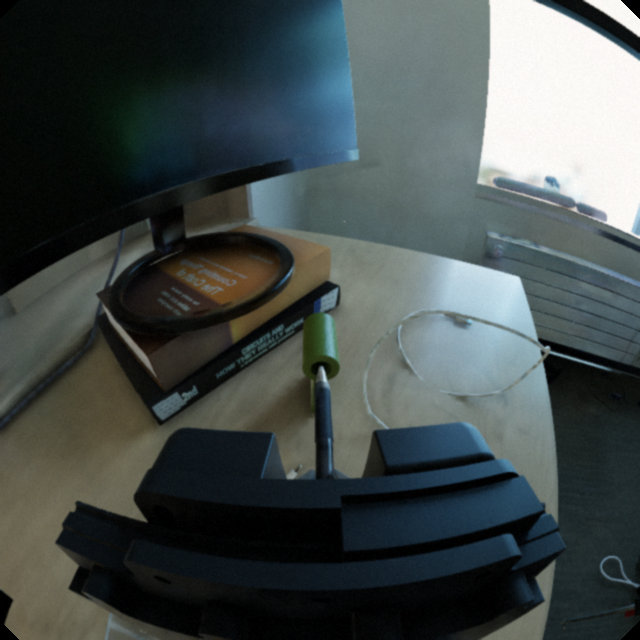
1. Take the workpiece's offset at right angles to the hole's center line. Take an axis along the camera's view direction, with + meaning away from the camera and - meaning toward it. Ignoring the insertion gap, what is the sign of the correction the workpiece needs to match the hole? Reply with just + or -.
+

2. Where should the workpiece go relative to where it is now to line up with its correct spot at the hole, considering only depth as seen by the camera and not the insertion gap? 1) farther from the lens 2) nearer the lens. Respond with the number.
1

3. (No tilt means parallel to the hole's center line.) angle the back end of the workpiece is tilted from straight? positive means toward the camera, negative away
-2°

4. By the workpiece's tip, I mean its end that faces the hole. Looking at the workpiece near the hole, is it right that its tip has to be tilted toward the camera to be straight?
No
